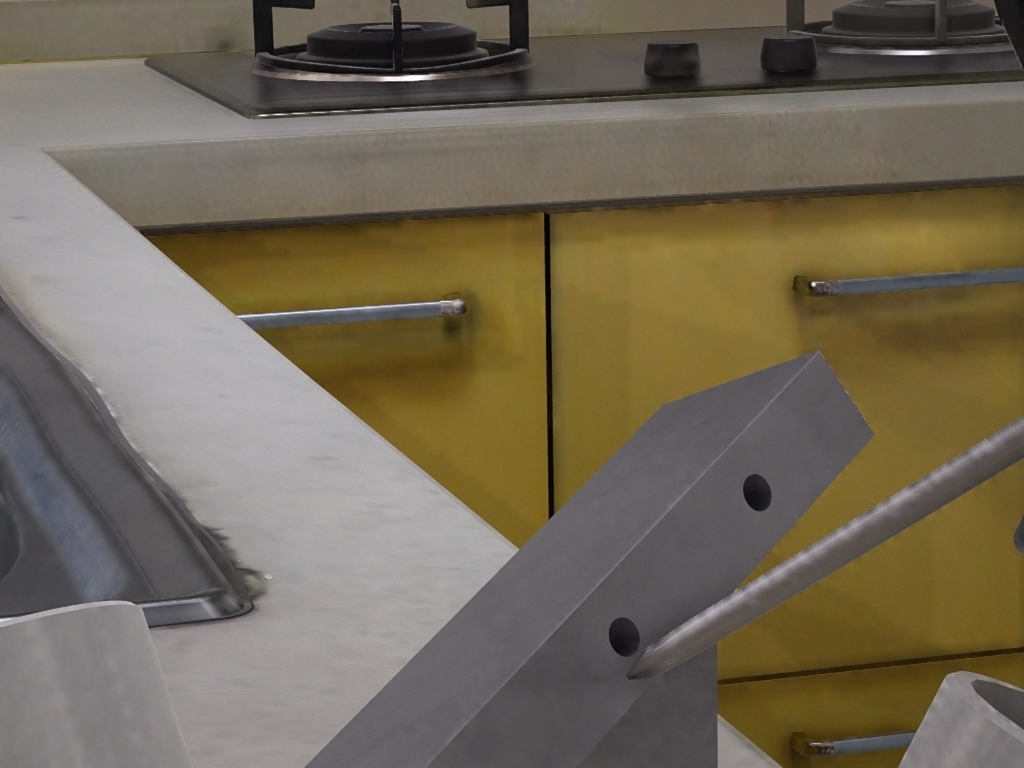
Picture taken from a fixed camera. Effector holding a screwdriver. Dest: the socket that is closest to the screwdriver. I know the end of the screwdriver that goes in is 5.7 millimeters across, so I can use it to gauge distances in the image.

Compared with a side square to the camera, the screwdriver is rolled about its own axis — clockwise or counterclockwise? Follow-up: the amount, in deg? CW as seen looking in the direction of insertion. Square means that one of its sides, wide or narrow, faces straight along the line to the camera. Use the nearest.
counterclockwise, 16°

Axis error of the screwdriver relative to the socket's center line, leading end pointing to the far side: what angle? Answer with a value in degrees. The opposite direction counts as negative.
-18

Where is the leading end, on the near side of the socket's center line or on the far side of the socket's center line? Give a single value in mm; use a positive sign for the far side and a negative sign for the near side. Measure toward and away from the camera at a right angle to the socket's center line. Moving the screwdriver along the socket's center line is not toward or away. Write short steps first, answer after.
Leading end at [627, 676], socket at [624, 637]
Gap along the axis ≈ 2.7 mm
Pushed straight in, it lands at [618, 679]
Its miss has a component of 16.5 px to the near side
Scale that way ≈ 4.38 px/mm
Offset = 16.5 / 4.38 = 3.8 mm
Final answer: -3.8

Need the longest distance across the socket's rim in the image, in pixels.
40 px

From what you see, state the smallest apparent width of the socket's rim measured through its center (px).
30 px

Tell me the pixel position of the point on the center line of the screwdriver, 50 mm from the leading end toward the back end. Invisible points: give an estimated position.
[853, 539]

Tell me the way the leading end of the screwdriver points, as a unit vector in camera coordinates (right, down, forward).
[-0.72, 0.50, 0.48]

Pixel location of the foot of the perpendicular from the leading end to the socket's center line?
[634, 634]

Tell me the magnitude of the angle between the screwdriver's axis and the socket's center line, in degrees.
23°
